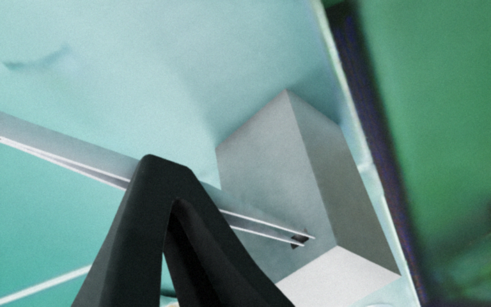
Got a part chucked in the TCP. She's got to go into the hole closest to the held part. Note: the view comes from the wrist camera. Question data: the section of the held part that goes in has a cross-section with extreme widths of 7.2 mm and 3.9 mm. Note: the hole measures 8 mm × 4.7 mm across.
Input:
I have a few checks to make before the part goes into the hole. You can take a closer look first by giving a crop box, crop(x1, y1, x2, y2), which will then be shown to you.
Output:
crop(220, 160, 350, 290)
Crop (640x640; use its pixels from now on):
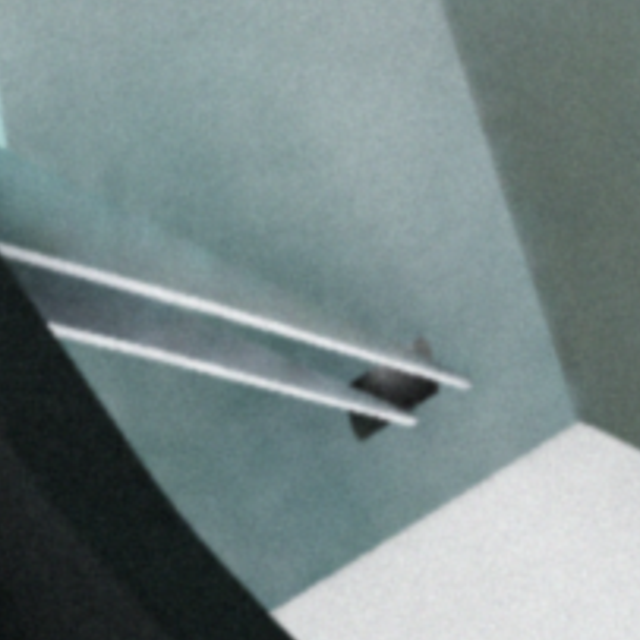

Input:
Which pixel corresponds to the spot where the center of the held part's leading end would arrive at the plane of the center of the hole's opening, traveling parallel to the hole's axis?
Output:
(467, 414)

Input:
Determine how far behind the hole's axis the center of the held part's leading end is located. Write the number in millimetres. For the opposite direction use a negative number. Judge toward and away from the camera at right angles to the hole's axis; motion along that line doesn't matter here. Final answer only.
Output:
-7.4

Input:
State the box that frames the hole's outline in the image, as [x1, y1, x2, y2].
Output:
[342, 333, 442, 445]

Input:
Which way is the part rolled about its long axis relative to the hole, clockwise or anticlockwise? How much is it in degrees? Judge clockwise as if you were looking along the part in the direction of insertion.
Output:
clockwise, 2.1 degrees

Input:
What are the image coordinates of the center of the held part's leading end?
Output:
(440, 401)

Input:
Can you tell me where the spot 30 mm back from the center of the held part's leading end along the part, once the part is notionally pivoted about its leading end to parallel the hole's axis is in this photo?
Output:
(125, 255)

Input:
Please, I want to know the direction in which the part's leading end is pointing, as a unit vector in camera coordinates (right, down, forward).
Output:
[0.74, 0.35, 0.57]

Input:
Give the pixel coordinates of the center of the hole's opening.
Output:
(391, 389)

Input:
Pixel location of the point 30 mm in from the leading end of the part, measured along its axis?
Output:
(104, 275)

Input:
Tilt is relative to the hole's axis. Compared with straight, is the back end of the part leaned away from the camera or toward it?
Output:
Away from the camera

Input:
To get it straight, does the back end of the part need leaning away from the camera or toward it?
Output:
Toward the camera

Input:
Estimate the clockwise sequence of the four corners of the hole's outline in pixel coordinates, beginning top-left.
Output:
(342, 388), (426, 333), (442, 389), (356, 445)
